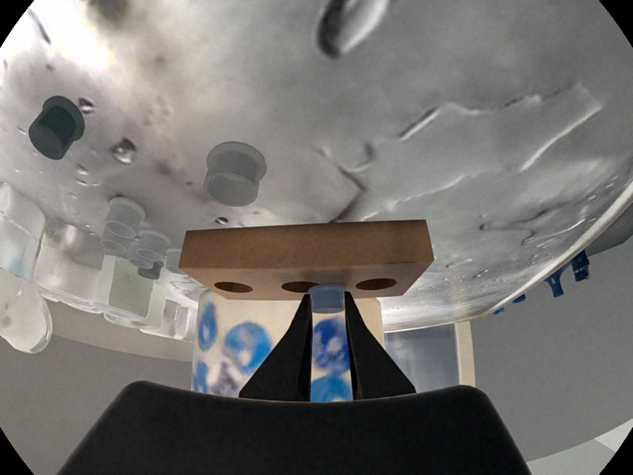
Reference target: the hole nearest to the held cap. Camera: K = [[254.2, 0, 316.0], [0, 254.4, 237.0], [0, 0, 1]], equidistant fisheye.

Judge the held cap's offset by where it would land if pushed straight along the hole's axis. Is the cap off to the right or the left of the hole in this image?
The right

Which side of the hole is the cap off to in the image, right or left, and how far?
Right, 14.8 mm

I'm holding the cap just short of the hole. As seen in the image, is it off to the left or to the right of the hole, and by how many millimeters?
To the right, 14.8 mm
